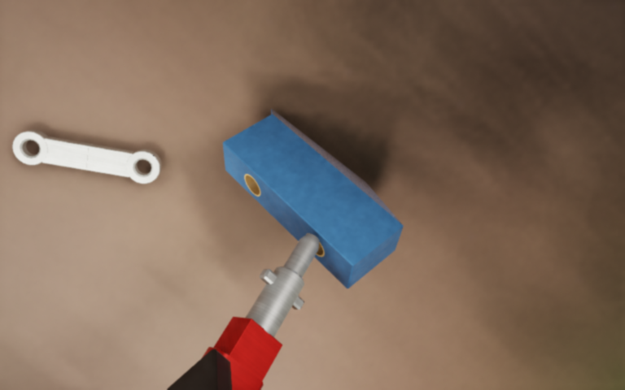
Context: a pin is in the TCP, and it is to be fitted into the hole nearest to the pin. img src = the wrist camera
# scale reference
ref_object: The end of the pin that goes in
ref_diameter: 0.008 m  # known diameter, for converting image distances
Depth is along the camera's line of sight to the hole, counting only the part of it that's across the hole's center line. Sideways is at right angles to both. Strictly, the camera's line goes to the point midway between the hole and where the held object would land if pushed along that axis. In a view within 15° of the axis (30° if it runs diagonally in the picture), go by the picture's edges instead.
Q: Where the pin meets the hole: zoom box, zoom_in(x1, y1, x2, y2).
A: zoom_in(240, 190, 340, 290)
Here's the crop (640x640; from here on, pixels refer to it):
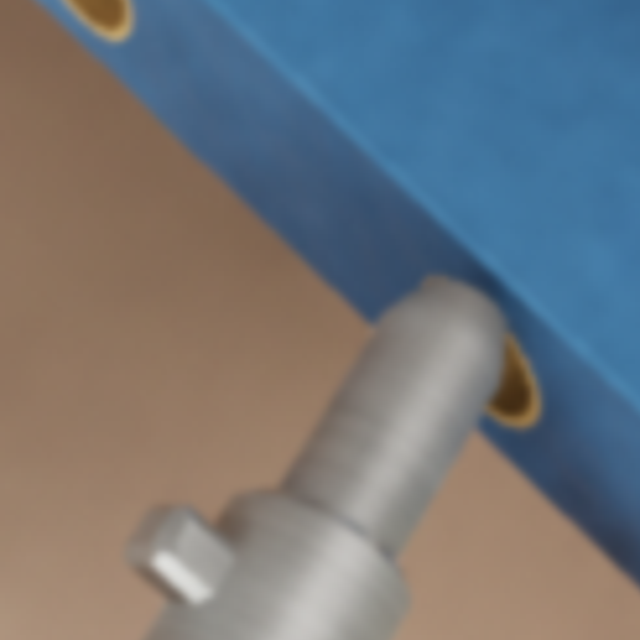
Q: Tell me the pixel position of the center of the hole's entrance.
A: (478, 352)
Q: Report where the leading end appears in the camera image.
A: (467, 304)
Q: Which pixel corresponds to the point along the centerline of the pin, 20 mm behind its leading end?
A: (303, 579)
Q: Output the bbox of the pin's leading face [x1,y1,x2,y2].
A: [419, 269, 516, 339]
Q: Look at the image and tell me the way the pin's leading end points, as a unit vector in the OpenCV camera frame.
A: [0.46, -0.74, 0.49]
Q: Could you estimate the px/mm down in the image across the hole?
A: 16.5
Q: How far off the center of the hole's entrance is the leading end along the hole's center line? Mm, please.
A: 1 mm
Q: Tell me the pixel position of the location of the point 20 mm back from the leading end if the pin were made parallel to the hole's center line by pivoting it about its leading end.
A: (207, 495)
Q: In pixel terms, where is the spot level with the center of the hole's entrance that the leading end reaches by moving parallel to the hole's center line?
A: (481, 294)
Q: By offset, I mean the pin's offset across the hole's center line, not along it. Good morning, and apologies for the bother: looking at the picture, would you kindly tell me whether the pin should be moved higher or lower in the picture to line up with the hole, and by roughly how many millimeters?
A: Lower, by 3 mm
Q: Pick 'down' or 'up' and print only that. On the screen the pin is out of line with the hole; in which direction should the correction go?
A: down
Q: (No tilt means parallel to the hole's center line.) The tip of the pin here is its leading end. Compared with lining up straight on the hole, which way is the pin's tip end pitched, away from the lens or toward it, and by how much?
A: Away from the lens, 3°
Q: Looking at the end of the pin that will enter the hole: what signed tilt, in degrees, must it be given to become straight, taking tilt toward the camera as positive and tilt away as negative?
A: 3°
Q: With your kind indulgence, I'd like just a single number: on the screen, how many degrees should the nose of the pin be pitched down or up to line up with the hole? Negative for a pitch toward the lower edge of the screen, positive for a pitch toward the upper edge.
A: -21°
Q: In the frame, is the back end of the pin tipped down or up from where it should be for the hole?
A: down
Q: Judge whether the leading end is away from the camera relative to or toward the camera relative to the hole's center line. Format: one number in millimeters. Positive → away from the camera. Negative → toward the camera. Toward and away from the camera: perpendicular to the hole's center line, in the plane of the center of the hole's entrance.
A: -5
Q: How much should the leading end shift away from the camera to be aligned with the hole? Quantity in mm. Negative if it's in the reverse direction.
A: 5
